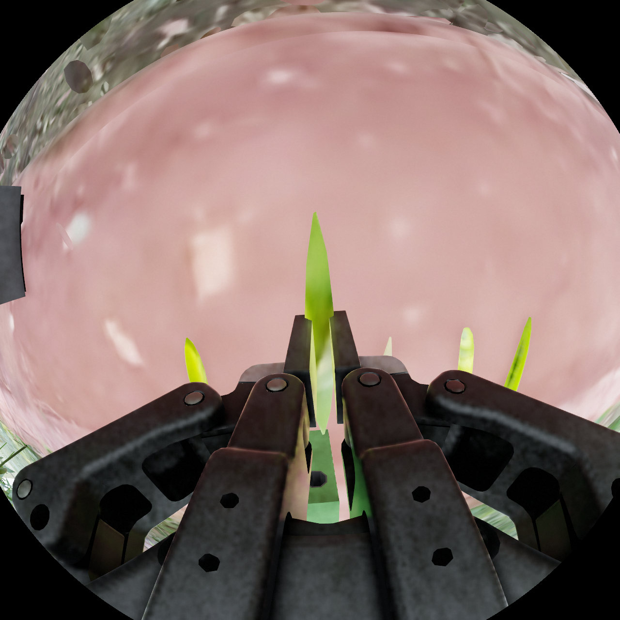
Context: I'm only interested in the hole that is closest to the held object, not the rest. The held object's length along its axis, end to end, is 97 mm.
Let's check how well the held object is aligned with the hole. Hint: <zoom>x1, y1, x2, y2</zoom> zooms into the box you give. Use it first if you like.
<zoom>270, 360, 410, 500</zoom>
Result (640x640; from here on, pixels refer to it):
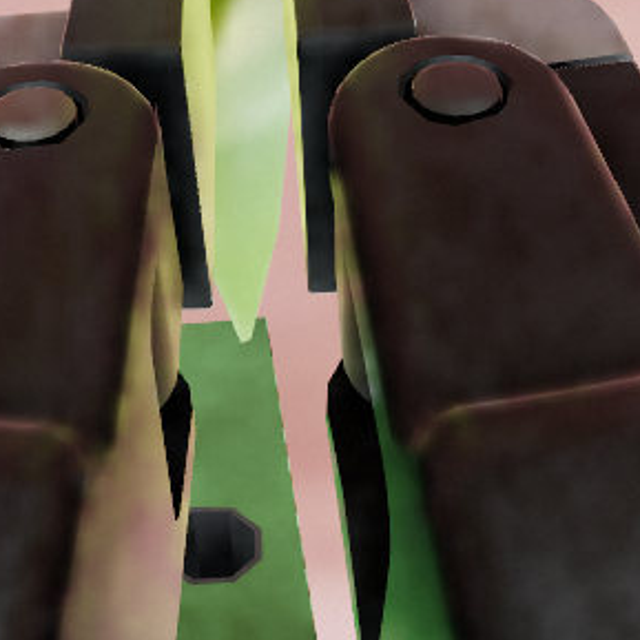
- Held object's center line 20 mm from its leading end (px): (240, 195)

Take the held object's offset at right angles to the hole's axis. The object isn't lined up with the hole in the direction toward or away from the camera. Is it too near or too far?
Too far

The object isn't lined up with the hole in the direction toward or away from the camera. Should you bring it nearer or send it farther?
Nearer
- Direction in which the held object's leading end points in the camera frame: [0.05, 0.96, 0.28]
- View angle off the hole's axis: 36 deg

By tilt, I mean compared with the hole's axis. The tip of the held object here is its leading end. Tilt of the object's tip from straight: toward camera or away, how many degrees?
Away, 2°

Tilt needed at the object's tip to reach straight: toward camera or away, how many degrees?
Toward, 2°
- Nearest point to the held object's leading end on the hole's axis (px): (191, 350)
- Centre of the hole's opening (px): (209, 544)
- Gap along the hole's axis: 36 mm

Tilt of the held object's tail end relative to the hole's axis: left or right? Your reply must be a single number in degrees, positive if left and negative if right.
-1

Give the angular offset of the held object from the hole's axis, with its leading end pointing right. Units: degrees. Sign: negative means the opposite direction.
-1
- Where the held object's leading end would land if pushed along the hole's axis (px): (254, 535)
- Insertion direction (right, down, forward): [0.07, 0.97, 0.25]
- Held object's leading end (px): (244, 340)
